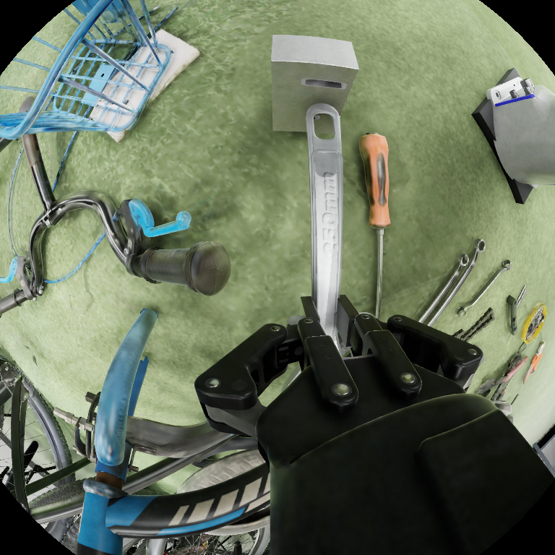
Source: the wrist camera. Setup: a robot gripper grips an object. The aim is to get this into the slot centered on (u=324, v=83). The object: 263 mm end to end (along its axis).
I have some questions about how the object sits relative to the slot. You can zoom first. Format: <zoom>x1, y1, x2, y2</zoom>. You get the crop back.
<zoom>250, 60, 410, 220</zoom>
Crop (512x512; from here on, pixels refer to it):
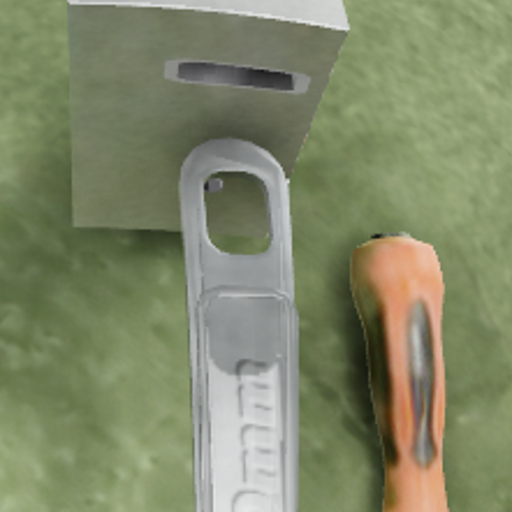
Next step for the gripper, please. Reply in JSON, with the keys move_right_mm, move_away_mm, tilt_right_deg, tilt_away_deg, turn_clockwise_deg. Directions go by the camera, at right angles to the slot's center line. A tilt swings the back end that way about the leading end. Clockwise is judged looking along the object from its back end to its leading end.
{"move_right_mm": 3.1, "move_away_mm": -17.5, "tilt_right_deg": 1, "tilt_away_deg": -11, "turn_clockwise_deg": 0}
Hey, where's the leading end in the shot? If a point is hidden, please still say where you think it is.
(229, 141)
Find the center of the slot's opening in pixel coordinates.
(237, 75)
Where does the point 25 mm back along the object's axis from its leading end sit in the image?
(236, 234)
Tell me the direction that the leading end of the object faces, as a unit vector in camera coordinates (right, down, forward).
[-0.01, -0.98, -0.20]
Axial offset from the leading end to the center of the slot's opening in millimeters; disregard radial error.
5 mm
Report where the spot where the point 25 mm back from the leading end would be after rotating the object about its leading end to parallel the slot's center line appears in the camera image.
(236, 223)
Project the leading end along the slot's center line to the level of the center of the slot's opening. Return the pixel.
(228, 127)
